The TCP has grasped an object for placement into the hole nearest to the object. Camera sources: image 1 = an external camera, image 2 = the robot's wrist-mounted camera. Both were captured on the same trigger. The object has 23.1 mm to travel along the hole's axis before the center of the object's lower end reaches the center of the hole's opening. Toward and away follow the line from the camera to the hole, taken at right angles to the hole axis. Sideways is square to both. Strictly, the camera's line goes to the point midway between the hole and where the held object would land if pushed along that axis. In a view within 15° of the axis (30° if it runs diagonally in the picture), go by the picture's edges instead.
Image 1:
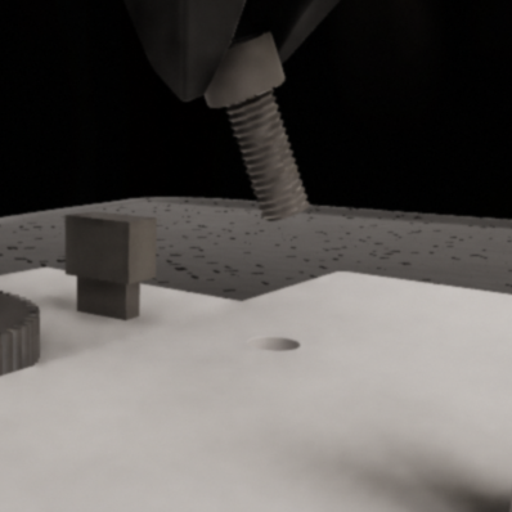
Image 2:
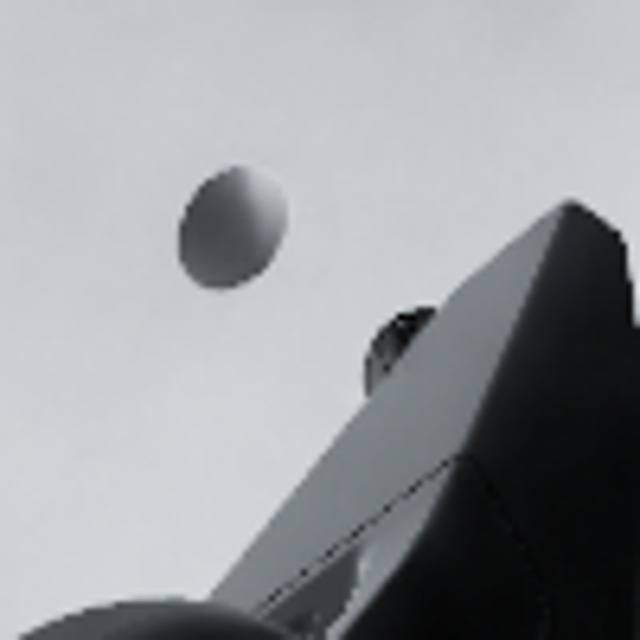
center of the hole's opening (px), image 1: (273, 342)
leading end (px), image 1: (285, 211)
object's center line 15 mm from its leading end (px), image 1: (257, 125)
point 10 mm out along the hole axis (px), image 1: (276, 286)
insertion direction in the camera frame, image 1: [-0.03, 0.98, 0.21]
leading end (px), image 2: (419, 370)
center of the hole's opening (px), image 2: (234, 228)
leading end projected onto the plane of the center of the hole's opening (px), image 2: (222, 247)
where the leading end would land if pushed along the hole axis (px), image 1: (278, 345)

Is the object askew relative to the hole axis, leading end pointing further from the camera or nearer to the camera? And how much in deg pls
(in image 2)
further, 22°

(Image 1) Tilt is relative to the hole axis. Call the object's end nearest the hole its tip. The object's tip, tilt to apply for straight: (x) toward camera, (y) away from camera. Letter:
x

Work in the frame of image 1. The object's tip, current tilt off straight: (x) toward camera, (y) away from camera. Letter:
y
